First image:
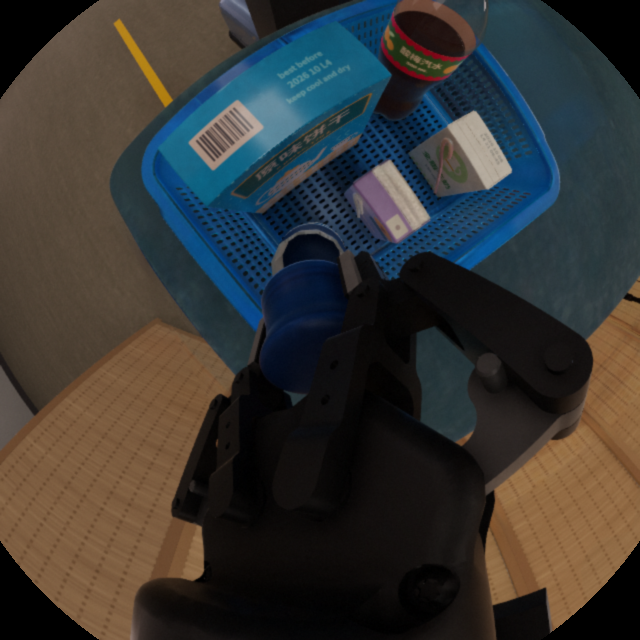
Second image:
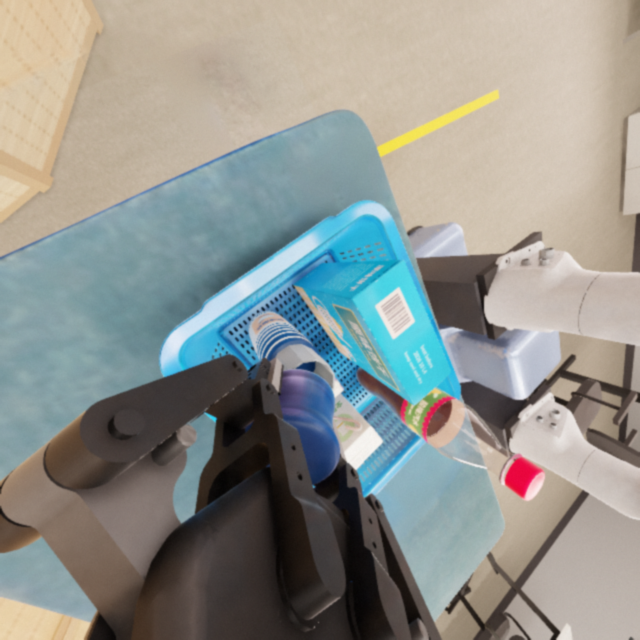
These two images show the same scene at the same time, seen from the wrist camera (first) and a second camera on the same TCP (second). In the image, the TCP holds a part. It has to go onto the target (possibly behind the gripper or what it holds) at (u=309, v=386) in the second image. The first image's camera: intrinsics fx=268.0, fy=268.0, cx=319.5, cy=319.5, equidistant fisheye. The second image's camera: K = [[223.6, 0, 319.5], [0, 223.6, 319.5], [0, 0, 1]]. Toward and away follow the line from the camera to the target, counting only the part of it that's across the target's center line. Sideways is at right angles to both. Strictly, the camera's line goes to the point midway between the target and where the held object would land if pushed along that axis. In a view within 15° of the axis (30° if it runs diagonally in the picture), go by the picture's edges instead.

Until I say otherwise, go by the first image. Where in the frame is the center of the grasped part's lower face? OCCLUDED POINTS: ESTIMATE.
(310, 301)
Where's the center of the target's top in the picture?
(309, 269)
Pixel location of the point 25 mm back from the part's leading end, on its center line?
(319, 340)
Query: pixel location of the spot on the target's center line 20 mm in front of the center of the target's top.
(308, 277)
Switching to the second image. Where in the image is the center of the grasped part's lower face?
(297, 400)
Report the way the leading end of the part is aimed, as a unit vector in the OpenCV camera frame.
[0.03, -0.37, 0.93]
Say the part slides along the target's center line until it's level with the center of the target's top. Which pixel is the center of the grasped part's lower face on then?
(291, 389)
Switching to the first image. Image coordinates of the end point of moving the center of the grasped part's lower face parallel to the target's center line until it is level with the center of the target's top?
(311, 293)
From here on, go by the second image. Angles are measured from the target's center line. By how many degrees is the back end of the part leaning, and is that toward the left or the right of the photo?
26°, toward the left.
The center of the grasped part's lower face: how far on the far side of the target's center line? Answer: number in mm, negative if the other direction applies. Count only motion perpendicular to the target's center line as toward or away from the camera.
-6
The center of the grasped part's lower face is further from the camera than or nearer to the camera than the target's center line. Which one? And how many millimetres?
nearer, 6 mm
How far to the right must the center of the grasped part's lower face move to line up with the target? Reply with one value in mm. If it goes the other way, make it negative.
11
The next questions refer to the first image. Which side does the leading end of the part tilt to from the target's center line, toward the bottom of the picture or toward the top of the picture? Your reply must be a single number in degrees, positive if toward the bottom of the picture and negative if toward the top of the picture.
-24
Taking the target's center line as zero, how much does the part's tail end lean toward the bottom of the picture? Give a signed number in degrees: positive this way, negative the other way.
24
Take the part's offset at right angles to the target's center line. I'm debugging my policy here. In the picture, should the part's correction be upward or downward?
Upward
